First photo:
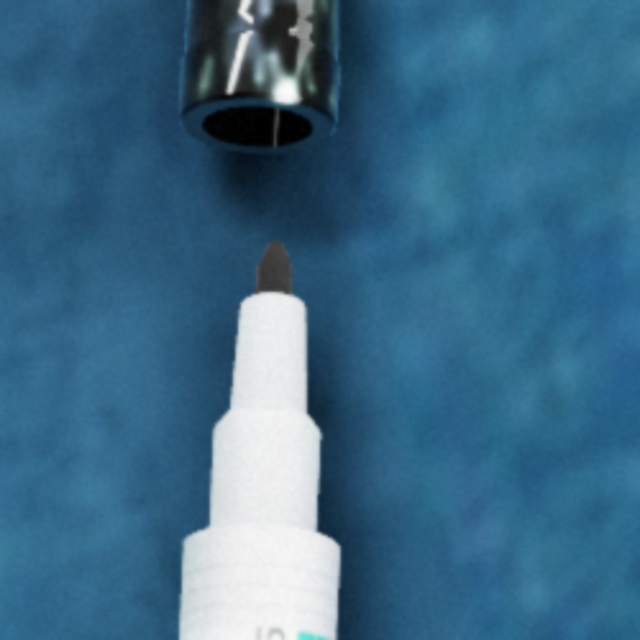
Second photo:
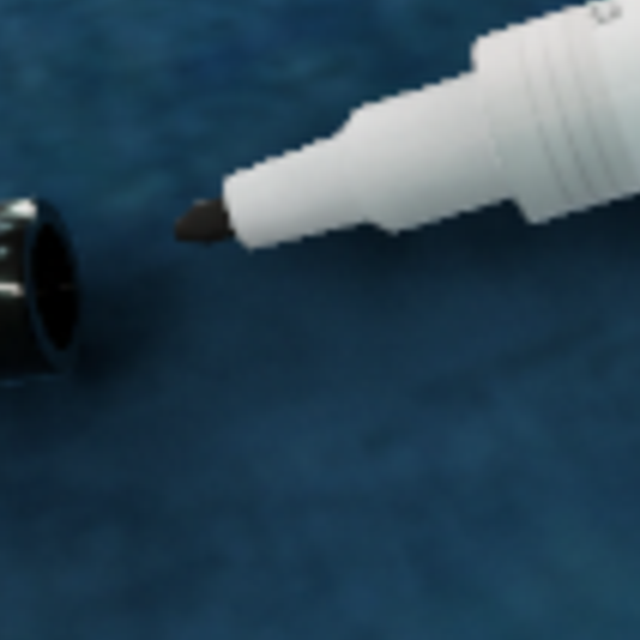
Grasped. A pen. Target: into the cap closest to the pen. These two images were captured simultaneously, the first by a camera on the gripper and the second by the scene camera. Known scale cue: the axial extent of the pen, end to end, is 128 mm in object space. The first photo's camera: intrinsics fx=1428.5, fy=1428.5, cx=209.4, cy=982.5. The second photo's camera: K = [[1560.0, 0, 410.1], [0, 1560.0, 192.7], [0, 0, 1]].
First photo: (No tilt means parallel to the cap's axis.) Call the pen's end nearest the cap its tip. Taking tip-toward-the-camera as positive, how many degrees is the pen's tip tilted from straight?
-11 degrees

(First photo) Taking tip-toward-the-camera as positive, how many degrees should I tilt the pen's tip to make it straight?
11 degrees

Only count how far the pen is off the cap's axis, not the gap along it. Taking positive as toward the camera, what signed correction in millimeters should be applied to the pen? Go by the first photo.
-2 mm

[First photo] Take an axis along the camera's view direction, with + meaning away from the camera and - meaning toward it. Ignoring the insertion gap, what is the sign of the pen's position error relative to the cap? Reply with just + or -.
-

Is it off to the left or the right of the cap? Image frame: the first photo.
right

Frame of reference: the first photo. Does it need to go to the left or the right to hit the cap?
left

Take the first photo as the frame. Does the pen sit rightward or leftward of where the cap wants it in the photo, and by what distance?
Rightward, 3 mm
